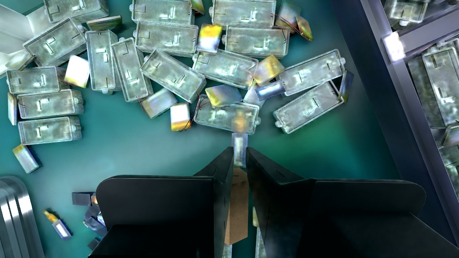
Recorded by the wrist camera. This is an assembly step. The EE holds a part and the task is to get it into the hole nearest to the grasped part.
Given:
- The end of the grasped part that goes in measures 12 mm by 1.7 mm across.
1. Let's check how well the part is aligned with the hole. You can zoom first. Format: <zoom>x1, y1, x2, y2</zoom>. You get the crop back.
<zoom>190, 90, 300, 200</zoom>
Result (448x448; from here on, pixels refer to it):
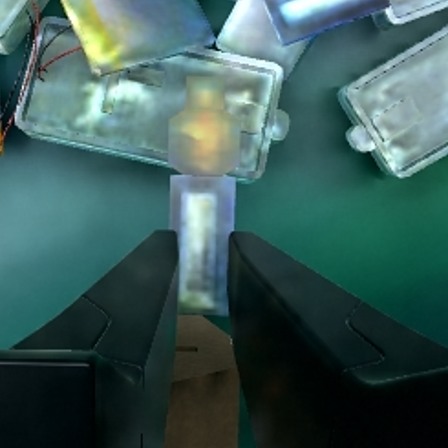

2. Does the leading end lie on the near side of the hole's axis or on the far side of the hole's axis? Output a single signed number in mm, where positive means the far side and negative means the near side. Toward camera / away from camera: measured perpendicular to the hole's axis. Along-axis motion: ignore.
-5.8

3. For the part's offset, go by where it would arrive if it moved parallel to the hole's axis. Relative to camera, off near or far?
Near

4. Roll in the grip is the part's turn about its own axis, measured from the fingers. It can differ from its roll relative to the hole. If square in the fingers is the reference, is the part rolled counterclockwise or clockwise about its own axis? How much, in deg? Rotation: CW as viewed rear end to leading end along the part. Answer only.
7 deg clockwise

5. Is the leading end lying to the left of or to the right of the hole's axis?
Right

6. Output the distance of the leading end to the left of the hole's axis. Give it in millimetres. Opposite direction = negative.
-6.6

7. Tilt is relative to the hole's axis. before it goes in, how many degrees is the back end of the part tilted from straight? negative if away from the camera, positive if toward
-2°

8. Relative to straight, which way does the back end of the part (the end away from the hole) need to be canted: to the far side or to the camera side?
Camera side

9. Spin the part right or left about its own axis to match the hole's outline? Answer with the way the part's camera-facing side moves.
Right
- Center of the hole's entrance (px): (164,348)
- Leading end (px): (199,314)
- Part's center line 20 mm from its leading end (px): (201,206)
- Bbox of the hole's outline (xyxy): [131, 345, 197, 351]
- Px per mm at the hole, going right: 5.1
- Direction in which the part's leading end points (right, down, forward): [-0.02, 1.00, 0.02]
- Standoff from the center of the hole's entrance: 9.0 mm
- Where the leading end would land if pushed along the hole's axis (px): (198,361)
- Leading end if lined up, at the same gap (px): (164,303)
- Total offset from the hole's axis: 8.8 mm
